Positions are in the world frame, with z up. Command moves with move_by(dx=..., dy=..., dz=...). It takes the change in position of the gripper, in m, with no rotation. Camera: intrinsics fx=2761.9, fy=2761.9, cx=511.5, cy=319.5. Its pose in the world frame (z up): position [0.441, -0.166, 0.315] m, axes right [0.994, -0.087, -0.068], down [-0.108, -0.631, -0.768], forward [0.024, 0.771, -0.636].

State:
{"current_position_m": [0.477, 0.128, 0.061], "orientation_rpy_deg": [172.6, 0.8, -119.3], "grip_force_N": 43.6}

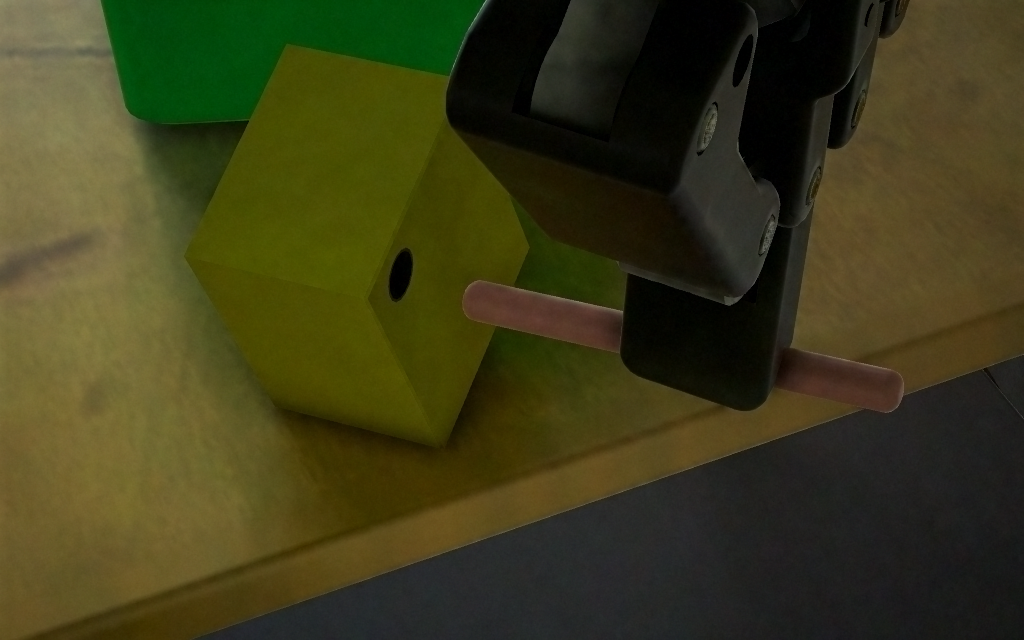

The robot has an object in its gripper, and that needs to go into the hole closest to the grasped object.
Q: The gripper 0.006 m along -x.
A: move_by(dx=-0.006, dy=0.000, dz=0.000)
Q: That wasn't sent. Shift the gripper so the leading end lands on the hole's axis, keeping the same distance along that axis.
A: move_by(dx=0.001, dy=0.002, dz=0.000)
